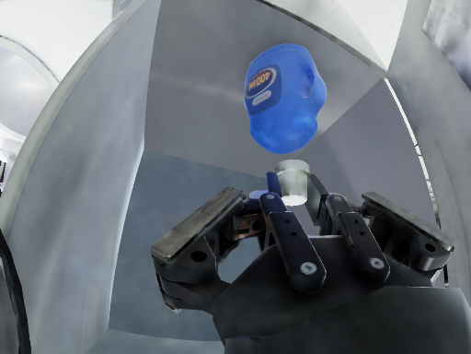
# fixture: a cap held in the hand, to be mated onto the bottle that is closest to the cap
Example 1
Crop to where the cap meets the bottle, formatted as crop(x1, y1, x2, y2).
crop(230, 130, 330, 230)
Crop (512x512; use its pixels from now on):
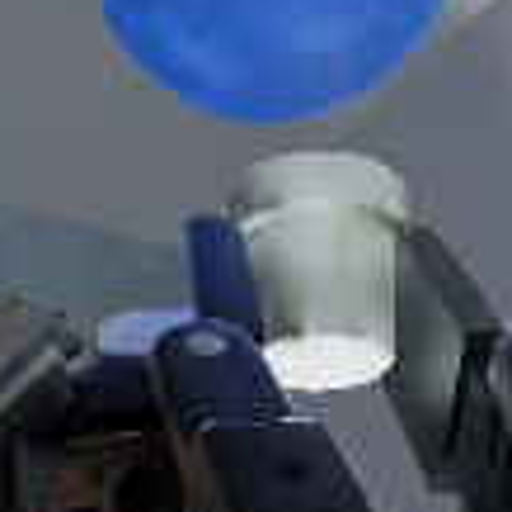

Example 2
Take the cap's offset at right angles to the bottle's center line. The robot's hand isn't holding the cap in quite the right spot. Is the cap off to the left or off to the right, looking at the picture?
It's off to the right.

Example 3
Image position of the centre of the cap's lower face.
(314, 197)

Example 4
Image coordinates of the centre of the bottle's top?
(295, 94)

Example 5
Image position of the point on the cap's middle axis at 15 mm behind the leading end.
(319, 296)

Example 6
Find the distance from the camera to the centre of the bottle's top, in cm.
17.2 cm

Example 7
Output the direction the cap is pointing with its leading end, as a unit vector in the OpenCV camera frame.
[0.07, -0.89, 0.45]

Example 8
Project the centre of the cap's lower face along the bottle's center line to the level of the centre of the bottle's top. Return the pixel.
(308, 108)

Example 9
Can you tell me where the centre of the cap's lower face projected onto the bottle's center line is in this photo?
(302, 184)

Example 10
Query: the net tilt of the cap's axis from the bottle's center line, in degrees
1°
